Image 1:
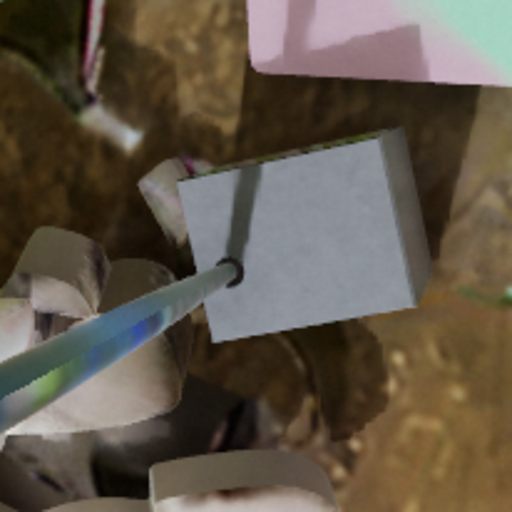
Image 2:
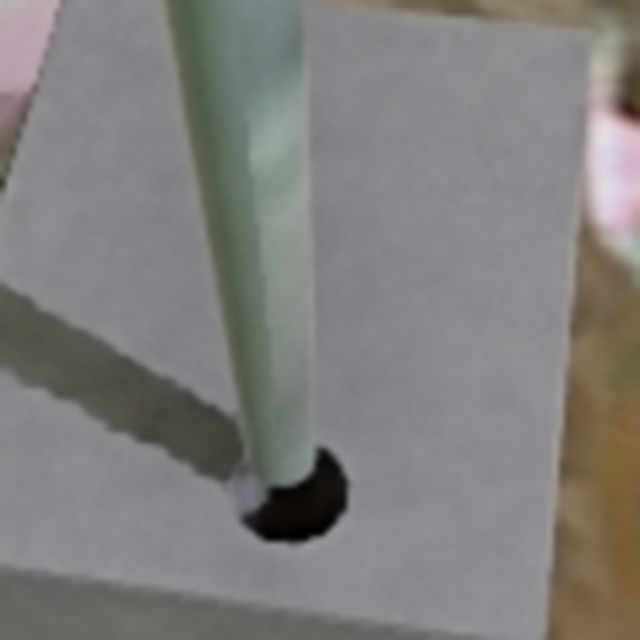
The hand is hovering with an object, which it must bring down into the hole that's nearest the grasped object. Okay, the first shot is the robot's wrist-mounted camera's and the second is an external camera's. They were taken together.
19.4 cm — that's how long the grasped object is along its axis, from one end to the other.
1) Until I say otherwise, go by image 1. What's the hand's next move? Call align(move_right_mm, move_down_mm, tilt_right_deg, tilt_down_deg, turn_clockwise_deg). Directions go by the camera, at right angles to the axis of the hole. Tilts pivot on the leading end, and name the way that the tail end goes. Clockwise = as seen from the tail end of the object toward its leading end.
align(-0.4, 0.5, 0, 1, 0)
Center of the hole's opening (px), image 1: (229, 272)
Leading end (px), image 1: (228, 271)
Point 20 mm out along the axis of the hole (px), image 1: (204, 289)
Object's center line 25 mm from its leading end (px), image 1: (196, 290)
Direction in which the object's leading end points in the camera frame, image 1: [0.27, -0.13, 0.95]
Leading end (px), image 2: (281, 455)
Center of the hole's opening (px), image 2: (288, 489)
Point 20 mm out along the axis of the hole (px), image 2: (276, 253)
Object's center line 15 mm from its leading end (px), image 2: (265, 276)
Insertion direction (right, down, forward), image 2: [0.07, 0.65, 0.75]
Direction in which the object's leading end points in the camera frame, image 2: [0.09, 0.66, 0.75]
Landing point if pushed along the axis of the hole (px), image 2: (282, 480)
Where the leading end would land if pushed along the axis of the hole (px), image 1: (231, 269)
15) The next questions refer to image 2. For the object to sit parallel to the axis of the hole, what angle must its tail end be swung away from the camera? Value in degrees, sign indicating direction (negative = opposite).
-1
